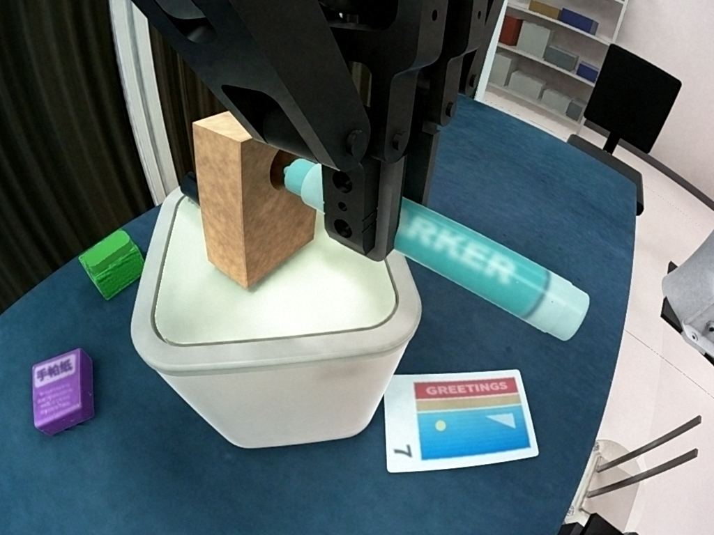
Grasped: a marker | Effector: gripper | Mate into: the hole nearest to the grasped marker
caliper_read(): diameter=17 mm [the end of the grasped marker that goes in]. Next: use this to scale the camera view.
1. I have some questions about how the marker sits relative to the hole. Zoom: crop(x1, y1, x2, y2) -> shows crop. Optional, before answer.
crop(220, 100, 320, 200)
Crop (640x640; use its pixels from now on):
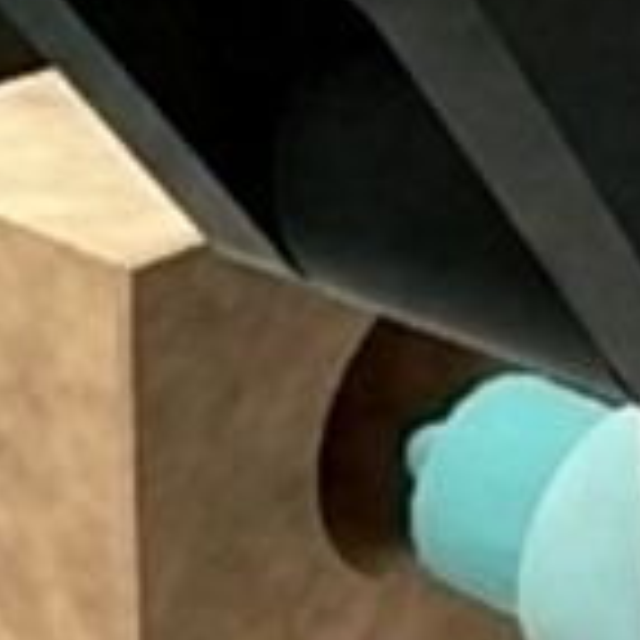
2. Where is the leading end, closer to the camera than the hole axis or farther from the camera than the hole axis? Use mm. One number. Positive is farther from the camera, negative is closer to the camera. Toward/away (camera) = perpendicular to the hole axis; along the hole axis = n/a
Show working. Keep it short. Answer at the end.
Leading end at x=416, y=445, hole at x=439, y=418
Gap along the axis ≈ 1.3 mm
Pushed straight in, it lands at x=400, y=438
Its miss has a component of 26.5 px closer to the camera
Scale that way ≈ 9.3 px/mm
Offset = 26.5 / 9.3 = 2.8 mm
Answer: -2.8
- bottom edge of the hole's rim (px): x=366, y=576
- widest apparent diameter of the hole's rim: 348 px
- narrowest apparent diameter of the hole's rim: 201 px
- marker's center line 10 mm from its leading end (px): x=535, y=499
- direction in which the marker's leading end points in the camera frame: [-0.81, -0.46, 0.36]
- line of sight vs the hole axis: 54 degrees
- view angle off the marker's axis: 51 degrees
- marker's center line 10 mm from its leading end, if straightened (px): x=539, y=501
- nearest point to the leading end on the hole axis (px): x=455, y=425
